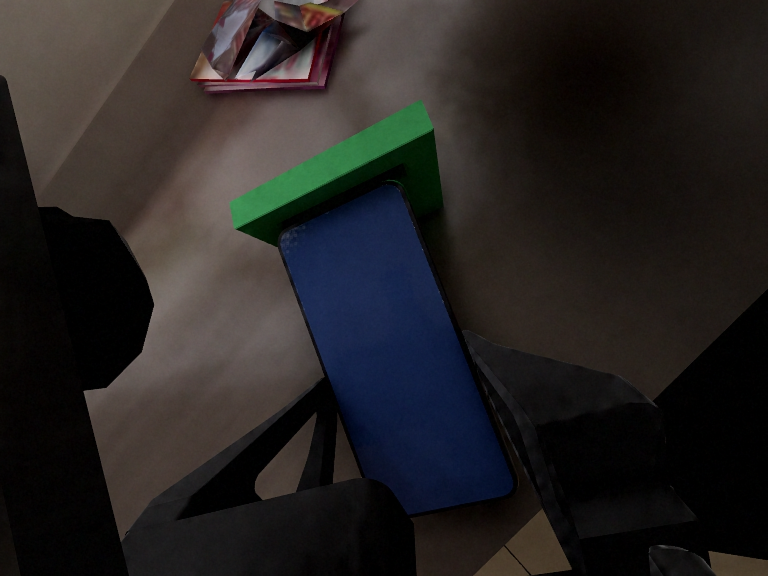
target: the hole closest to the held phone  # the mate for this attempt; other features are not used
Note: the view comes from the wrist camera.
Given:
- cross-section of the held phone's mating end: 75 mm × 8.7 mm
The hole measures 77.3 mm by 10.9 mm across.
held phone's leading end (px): (334, 206)
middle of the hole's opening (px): (340, 200)
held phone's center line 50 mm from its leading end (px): (367, 294)
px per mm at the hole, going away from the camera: 1.1
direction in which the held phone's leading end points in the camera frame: [-0.35, -0.93, 0.04]
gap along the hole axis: 1.7 mm
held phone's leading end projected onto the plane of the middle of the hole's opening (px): (333, 203)
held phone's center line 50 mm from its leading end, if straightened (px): (359, 294)
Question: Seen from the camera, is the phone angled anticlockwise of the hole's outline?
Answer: No
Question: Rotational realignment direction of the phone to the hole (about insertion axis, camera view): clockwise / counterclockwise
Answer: counterclockwise
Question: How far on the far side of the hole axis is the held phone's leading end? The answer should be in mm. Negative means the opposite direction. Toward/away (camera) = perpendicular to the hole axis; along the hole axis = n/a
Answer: 0.6
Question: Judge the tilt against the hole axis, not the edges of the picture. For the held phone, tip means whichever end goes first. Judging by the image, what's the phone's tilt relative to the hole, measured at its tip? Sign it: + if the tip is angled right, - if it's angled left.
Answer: -4.4°
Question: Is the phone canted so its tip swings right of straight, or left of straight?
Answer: Left
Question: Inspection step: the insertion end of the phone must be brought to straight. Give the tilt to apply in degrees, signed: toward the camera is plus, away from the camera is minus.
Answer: -10.6°
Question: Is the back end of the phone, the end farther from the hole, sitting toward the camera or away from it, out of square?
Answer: Away from it
